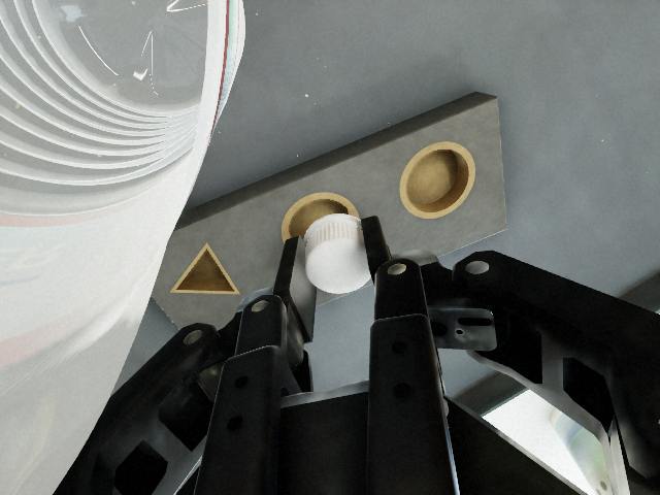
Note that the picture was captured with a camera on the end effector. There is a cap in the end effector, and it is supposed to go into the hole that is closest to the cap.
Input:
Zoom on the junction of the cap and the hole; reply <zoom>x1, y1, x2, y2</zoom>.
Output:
<zoom>280, 160, 420, 300</zoom>
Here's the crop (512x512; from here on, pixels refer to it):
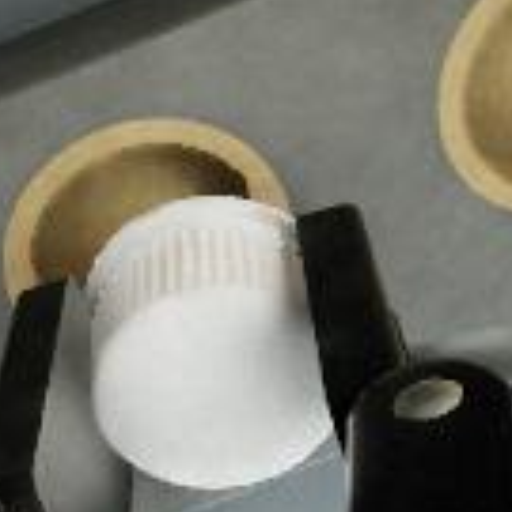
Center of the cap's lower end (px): (211, 302)
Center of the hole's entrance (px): (151, 256)
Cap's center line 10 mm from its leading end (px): (215, 359)
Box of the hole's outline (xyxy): [29, 143, 268, 359]
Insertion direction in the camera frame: [-0.19, -0.50, 0.85]
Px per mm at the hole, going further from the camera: 7.1
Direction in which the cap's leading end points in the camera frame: [-0.03, -0.59, 0.81]
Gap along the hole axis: 2.07 cm
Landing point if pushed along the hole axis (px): (174, 220)
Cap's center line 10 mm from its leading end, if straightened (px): (232, 350)
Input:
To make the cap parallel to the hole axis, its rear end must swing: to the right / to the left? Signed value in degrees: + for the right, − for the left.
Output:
11
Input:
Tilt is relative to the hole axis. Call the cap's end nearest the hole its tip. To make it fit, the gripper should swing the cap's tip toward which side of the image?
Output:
Left
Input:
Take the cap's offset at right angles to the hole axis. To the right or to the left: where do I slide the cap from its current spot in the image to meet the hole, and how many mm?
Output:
To the left, 4.3 mm
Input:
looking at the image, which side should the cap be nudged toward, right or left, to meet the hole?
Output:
left
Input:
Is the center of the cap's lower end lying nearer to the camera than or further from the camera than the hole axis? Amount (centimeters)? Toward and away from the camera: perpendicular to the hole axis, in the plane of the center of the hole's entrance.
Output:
0.34 cm nearer
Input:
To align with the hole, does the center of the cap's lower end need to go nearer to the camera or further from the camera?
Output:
Further
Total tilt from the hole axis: 11°
